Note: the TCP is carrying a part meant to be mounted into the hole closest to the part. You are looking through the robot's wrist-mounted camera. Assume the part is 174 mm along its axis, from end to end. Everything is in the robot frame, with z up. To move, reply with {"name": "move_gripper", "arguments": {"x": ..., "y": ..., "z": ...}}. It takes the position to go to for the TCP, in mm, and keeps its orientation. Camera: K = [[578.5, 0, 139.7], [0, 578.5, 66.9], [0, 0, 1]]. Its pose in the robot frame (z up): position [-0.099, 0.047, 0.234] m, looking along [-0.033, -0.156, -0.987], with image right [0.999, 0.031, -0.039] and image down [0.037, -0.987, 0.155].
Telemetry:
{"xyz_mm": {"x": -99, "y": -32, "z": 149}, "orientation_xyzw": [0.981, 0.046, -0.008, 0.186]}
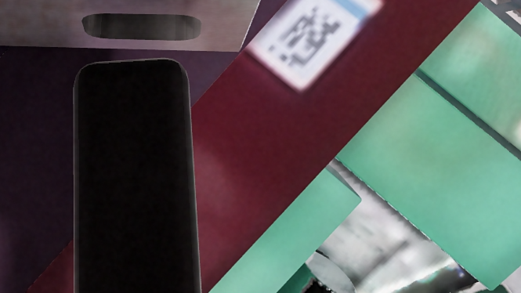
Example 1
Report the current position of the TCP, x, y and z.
{"x": -99, "y": -32, "z": 149}
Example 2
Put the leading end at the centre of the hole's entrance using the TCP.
{"name": "move_gripper", "arguments": {"x": -97, "y": -23, "z": 150}}
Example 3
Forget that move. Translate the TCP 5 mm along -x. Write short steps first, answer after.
Now at {"x": -99, "y": -32, "z": 149}
Move by {"x": -5, "y": 0, "z": 0}
x: -99 - 5 = -104
y: -32 + 0 = -32
z: 149 + 0 = 149
=> {"name": "move_gripper", "arguments": {"x": -104, "y": -32, "z": 149}}
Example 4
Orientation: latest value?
[0.981, 0.046, -0.008, 0.186]
